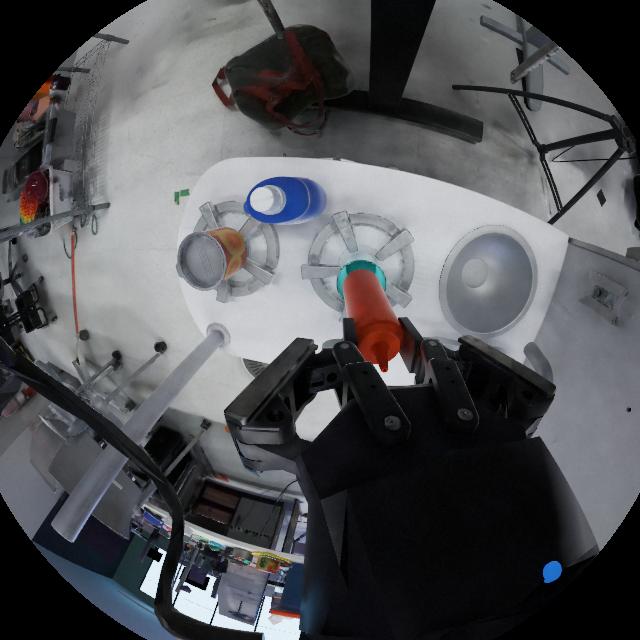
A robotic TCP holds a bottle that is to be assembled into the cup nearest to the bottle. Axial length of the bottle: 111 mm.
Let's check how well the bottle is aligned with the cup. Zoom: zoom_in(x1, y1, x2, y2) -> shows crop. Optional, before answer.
zoom_in(270, 210, 440, 380)
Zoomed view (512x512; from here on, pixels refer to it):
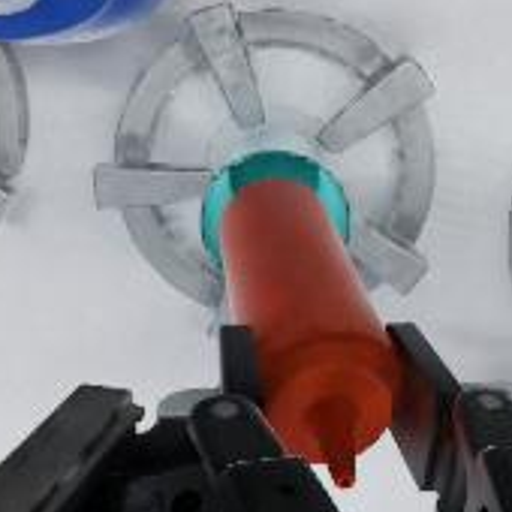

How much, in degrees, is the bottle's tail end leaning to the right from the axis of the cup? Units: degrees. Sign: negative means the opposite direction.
7

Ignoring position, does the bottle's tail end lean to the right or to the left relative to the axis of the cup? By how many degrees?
Right, 7°

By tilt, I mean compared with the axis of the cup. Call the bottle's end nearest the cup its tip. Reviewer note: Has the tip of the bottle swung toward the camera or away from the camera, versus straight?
The tip has swung 7° toward the camera.

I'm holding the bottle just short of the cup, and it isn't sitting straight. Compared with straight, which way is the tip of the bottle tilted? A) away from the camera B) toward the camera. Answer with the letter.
B
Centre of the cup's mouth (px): x=275, y=224
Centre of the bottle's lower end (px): x=274, y=230
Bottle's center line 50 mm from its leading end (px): x=301, y=313
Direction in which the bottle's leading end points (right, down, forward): [0.01, -0.53, 0.85]

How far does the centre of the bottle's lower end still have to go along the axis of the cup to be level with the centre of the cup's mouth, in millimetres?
Unclear at this size: probably 0 to 9 mm. A closer look would help.
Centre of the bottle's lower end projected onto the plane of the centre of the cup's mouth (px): x=274, y=225
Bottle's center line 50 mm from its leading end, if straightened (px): x=275, y=292
